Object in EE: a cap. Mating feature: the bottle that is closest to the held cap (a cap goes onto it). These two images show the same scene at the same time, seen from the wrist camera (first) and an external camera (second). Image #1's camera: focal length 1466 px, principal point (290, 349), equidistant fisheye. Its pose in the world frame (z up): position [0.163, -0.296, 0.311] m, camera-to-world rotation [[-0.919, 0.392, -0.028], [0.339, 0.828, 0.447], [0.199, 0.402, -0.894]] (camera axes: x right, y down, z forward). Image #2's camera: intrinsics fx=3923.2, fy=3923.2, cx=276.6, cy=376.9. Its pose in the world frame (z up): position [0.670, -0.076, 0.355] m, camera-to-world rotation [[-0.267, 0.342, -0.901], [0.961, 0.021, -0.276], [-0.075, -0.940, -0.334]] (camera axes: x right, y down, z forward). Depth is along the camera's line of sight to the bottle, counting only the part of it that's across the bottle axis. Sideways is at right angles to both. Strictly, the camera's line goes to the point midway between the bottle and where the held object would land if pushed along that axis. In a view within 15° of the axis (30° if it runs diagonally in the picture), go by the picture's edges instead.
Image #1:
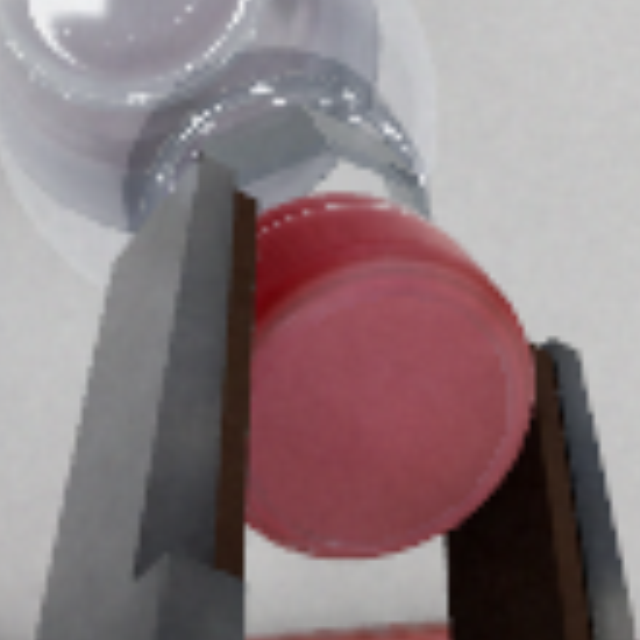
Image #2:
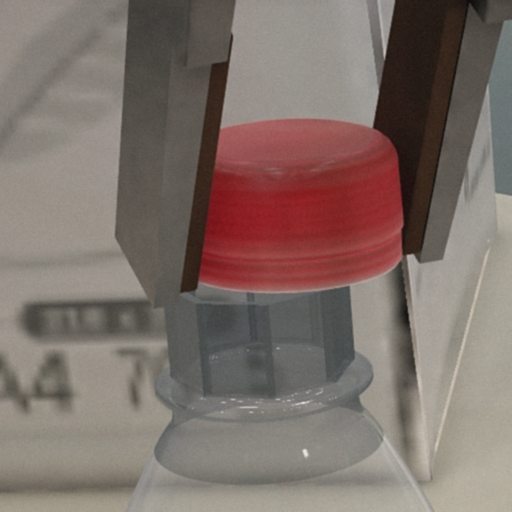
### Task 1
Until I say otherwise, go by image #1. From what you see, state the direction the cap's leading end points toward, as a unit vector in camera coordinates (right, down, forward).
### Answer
[-0.24, -0.40, 0.89]
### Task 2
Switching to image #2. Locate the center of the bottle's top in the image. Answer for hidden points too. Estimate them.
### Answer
(255, 276)
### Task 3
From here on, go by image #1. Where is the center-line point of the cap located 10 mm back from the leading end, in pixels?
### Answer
(354, 385)
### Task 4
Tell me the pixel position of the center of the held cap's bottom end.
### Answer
(326, 343)
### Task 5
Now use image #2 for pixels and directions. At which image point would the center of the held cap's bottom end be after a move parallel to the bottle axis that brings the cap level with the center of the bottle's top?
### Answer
(293, 281)
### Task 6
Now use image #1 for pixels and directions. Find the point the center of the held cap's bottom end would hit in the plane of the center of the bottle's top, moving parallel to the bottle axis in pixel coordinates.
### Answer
(319, 331)
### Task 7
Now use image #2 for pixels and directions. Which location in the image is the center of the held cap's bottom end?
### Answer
(292, 262)
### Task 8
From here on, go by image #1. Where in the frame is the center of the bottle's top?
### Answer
(318, 270)
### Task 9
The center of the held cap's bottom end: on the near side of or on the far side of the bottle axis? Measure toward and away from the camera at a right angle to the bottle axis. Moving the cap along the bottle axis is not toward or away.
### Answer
Far side
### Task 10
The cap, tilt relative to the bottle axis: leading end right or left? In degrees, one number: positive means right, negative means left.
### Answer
-2.4
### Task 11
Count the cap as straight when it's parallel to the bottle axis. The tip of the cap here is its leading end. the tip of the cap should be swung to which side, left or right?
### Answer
right
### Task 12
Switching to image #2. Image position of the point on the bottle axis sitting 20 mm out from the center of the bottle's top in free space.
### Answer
(244, 144)
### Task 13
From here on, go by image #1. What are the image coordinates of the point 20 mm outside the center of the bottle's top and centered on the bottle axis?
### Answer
(367, 351)
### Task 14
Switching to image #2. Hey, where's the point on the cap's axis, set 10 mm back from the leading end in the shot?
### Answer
(288, 195)
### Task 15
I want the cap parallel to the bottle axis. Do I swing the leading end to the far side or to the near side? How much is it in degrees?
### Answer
2.2° to the far side
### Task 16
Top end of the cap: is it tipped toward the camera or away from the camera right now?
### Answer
away
